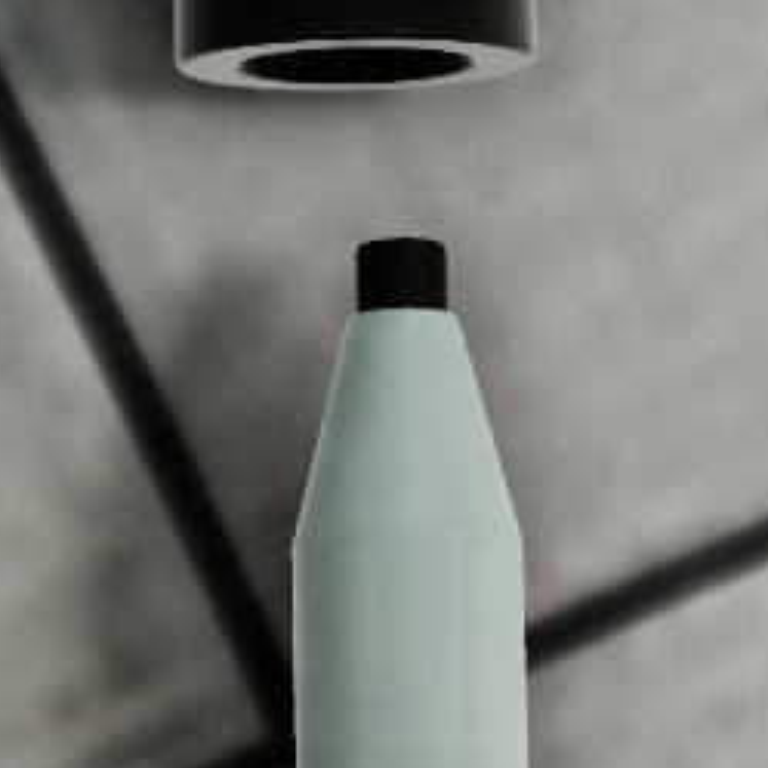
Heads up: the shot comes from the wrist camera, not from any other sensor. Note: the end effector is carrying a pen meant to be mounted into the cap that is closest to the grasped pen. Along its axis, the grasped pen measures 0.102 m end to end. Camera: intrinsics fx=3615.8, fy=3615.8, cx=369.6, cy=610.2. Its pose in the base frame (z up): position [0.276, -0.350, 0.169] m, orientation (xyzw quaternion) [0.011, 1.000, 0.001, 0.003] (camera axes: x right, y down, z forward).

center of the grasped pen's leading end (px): (401, 247)
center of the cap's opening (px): (356, 65)
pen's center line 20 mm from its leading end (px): (410, 700)
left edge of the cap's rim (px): (239, 68)
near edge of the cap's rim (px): (354, 48)
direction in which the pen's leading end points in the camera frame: [-0.02, -0.99, 0.11]
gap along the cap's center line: 8.0 mm
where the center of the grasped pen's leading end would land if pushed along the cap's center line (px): (397, 65)
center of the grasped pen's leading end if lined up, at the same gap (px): (359, 247)
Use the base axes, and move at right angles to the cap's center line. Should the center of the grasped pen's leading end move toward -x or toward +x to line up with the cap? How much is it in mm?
+x, 1.8 mm
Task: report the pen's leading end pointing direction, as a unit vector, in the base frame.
[0.00, -0.99, -0.11]
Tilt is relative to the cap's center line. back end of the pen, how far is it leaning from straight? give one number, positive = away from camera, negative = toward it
-7°
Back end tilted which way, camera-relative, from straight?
Toward the camera.
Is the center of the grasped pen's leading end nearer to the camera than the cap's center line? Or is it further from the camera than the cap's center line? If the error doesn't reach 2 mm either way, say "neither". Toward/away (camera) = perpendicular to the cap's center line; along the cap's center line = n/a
neither
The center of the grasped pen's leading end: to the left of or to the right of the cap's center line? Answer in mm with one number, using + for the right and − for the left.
1.8
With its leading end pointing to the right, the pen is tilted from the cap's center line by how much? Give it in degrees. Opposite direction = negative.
0
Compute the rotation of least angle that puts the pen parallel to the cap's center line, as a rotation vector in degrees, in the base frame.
[-7, 0, 0]
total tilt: 7°
